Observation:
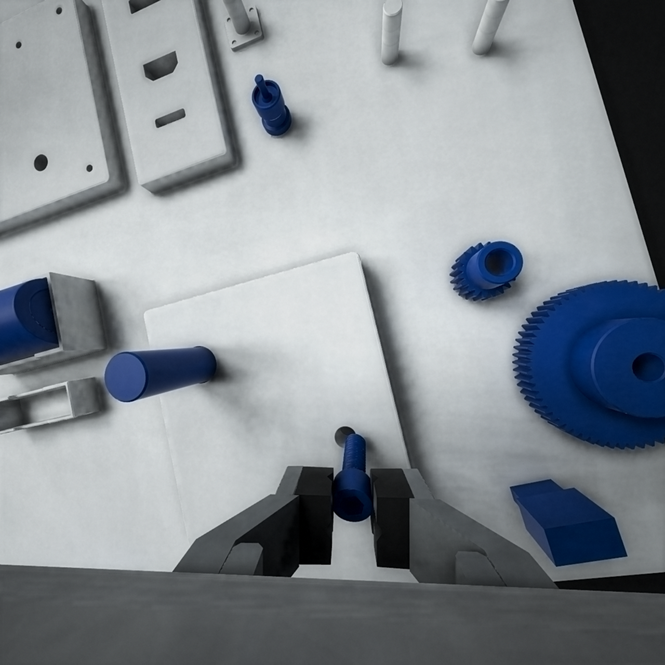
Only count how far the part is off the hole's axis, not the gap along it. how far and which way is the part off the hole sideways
4.2 mm right

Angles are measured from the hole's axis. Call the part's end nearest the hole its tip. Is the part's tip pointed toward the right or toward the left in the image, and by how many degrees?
Toward the left, 4°

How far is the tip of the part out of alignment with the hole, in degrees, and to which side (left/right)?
4 degrees, left

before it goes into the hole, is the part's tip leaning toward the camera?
yes
